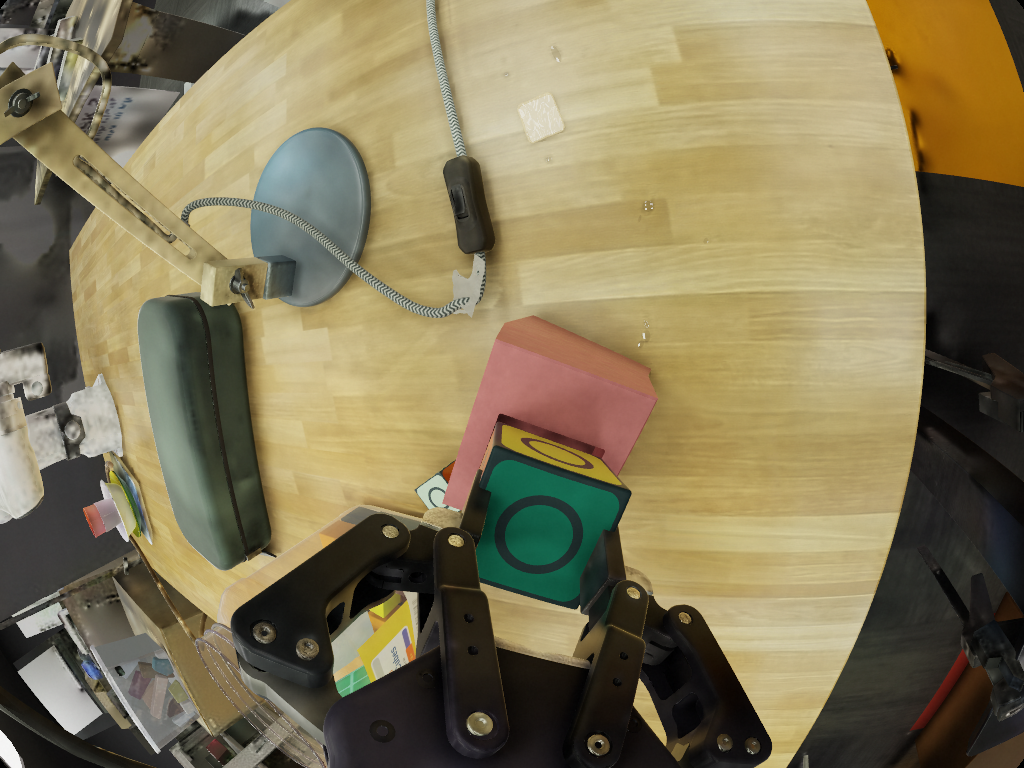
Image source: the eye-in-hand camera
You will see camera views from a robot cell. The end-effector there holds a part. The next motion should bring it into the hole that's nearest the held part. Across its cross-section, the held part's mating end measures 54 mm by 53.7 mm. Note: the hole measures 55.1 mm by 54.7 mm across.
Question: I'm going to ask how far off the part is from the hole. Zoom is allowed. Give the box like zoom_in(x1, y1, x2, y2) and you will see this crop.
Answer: zoom_in(370, 280, 710, 620)
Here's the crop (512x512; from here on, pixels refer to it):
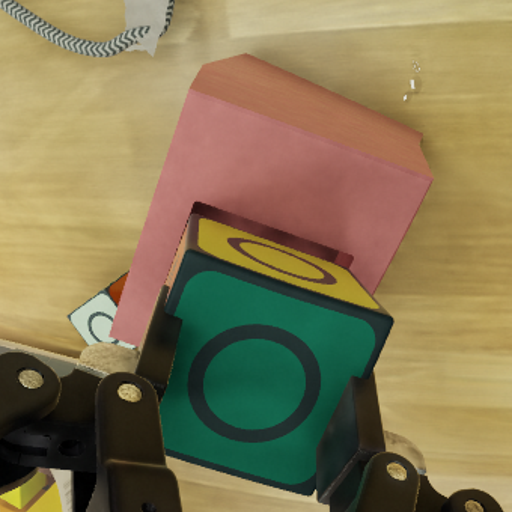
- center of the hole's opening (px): (247, 295)
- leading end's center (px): (242, 317)
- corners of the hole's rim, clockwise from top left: (194, 199), (355, 256), (292, 375), (148, 327)
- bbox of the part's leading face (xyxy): [135, 211, 350, 412]
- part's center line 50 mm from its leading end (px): (253, 377)
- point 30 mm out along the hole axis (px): (239, 350)
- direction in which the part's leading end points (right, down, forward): [-0.01, -0.06, 1.00]
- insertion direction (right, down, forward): [0.12, -0.37, 0.92]
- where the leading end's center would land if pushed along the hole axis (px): (245, 294)
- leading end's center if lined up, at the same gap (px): (244, 317)
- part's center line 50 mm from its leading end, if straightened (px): (225, 428)
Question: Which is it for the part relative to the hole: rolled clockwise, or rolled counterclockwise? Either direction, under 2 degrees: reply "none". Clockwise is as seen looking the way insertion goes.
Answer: none
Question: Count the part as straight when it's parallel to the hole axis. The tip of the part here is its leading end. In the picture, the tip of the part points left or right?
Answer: left
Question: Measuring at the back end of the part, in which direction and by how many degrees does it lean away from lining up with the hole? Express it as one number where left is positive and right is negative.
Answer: -6°
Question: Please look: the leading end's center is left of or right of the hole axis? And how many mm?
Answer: left, 0.6 mm
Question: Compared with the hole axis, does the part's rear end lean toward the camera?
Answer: yes
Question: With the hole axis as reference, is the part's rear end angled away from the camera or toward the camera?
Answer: toward
